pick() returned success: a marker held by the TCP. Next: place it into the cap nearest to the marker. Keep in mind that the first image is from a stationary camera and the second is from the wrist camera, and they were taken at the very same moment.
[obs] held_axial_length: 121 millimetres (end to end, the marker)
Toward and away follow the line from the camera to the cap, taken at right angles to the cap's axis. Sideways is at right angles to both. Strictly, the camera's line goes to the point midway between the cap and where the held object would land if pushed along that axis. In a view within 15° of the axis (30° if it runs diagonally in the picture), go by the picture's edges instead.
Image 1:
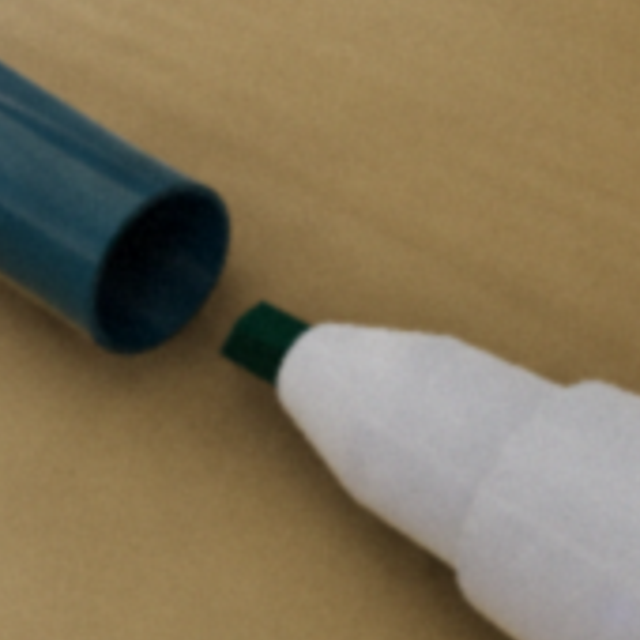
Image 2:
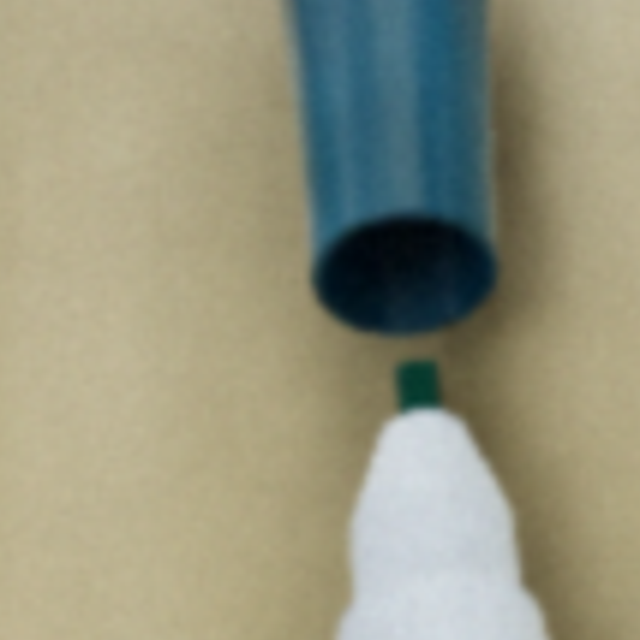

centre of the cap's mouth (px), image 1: (161, 271)
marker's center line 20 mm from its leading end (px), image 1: (471, 467)
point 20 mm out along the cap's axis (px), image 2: (422, 504)

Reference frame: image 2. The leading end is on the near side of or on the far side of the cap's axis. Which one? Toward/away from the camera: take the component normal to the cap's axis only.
far side

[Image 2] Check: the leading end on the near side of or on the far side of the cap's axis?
far side
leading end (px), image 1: (228, 328)
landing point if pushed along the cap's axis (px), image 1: (167, 290)
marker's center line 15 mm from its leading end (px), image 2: (431, 527)
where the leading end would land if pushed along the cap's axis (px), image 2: (411, 293)
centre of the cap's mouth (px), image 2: (405, 276)

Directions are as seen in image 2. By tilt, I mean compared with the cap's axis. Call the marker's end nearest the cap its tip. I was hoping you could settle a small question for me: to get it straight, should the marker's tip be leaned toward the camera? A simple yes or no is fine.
Yes

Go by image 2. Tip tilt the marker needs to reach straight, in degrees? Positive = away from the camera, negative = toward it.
-3°
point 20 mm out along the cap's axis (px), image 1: (382, 409)
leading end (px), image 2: (417, 362)
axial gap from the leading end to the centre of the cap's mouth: 6.2 mm
